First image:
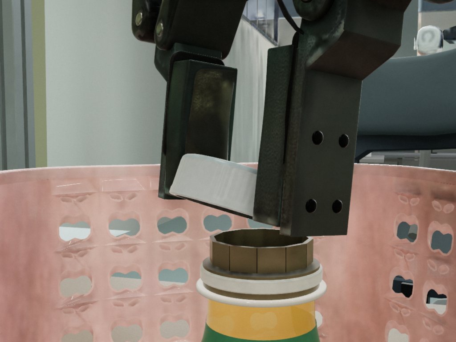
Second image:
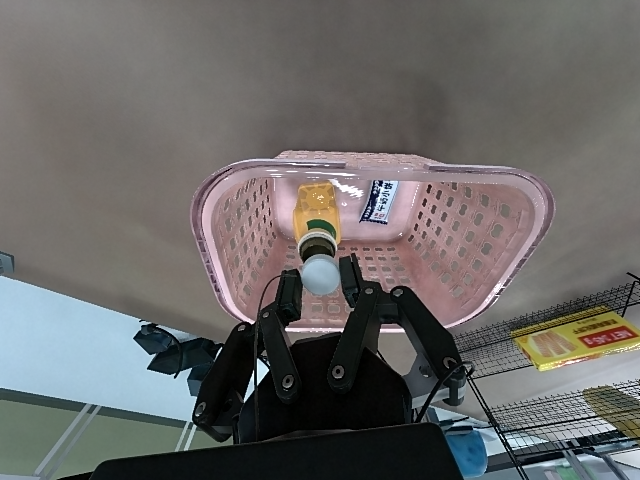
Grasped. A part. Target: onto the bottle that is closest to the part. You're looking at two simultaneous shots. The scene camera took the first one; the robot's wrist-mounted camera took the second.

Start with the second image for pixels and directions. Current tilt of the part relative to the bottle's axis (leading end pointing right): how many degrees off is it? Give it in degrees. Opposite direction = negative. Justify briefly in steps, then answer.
Leading end at (321, 272)
10 mm back along its center line: (320, 276)
If it were straight, that would be at (321, 279)
The difference has a component of 0.8 px left
At about 1.05 px/mm, that's 0.8 / 1.05 = 0.8 mm
Its rear end leans asin(0.8 / 10) = 5° that way, so its leading end points right
Answer: +5
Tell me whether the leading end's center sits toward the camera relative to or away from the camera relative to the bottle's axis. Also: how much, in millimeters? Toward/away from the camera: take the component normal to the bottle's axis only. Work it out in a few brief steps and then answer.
The second image: leading end at (321, 272), bottle at (317, 257)
The first image: leading end at (229, 211), bottle at (260, 236)
Let g be the gap along the axis, d the offset away from the second image's camera, and s the offset to the right in the second image
s ≈ 3.8 mm
In the second image it looks 15.1 mm out along the axis: 0.62 g + 0.78 d - 0.01 s = 15.1
In the first image it looks 7.7 mm out along the axis: 0.98 g - 0.07 d - 0.18 s = 7.7
Solving: g = 9.4 mm, d = 11.9 mm
Answer: Away, 11.9 mm
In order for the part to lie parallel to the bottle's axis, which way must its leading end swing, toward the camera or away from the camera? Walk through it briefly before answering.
If it were straight, the part would be seen about 43° from end-on
It's seen about 24° from end-on
Its rear end leans 43 - 24 = 19° toward the camera, so its leading end points away from the camera
Answer: Toward
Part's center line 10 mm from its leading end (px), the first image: (238, 180)
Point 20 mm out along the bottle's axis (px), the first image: (261, 175)
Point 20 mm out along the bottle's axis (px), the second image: (317, 270)
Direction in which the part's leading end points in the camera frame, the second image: [0.07, -0.25, 0.97]
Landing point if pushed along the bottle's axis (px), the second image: (321, 266)
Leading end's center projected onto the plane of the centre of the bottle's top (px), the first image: (229, 241)
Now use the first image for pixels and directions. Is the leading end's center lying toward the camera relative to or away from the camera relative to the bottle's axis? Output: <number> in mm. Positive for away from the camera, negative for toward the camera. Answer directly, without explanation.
-7.5
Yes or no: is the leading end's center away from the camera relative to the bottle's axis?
No
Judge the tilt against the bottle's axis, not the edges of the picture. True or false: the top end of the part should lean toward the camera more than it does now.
True
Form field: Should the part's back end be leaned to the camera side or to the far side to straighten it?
The back end should be leaned 11° to the camera side.
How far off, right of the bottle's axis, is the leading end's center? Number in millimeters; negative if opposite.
-9.9
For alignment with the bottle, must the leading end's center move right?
Yes
